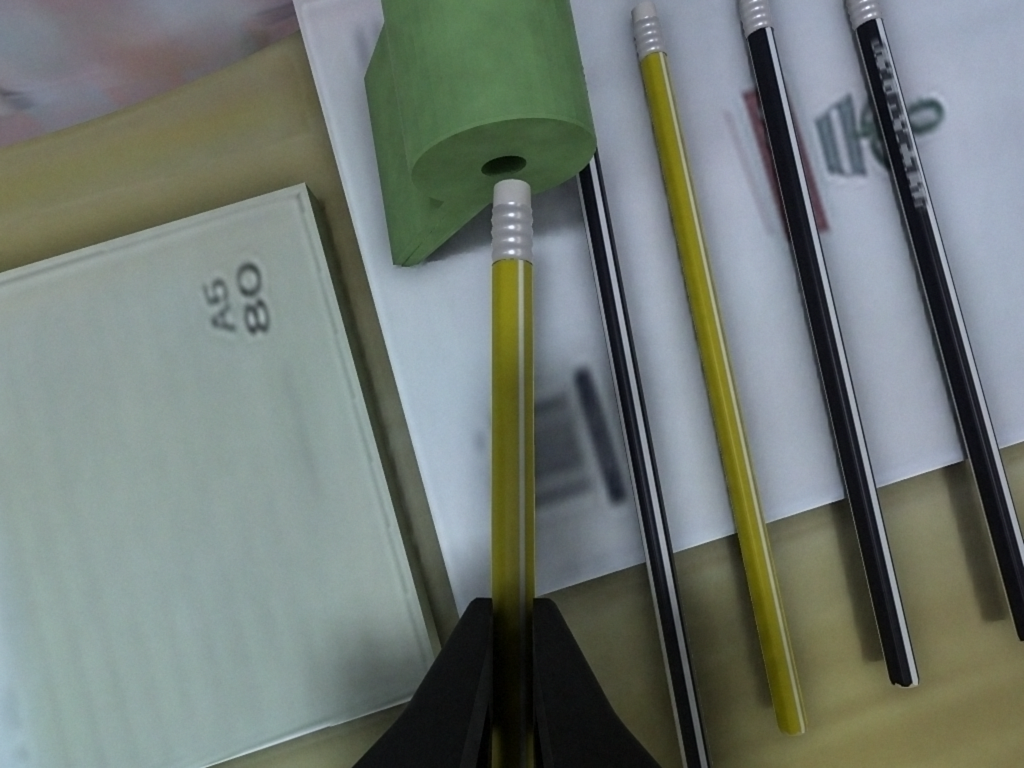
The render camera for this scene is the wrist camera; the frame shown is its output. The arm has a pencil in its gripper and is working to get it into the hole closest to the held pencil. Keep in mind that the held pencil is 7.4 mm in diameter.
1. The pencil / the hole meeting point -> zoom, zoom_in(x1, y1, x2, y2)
zoom_in(400, 80, 700, 380)
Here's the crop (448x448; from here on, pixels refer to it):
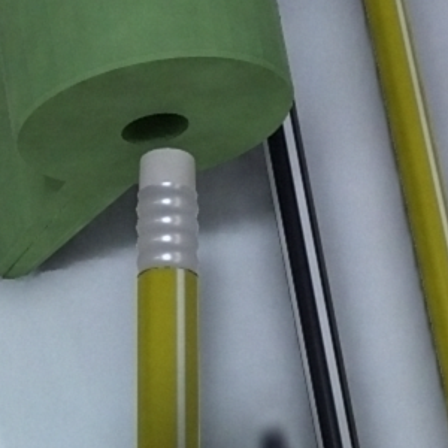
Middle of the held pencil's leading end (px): (167, 156)
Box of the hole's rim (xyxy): [121, 112, 188, 144]
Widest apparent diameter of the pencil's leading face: 55 px
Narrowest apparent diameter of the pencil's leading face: 25 px
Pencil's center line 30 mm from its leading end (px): (168, 399)
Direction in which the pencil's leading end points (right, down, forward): [0.00, -0.99, 0.17]
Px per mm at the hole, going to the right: 8.0
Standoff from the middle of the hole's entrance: 6 mm
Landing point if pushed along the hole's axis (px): (159, 113)

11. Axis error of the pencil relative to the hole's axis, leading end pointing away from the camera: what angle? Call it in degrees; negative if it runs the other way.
4.1

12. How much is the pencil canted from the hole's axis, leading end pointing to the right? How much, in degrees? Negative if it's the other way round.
9.3

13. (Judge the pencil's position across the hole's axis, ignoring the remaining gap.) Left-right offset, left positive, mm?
-1 mm

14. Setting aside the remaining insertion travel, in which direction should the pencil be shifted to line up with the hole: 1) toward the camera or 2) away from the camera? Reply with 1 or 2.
2

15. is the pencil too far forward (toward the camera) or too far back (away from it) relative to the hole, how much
too far forward, 4 mm
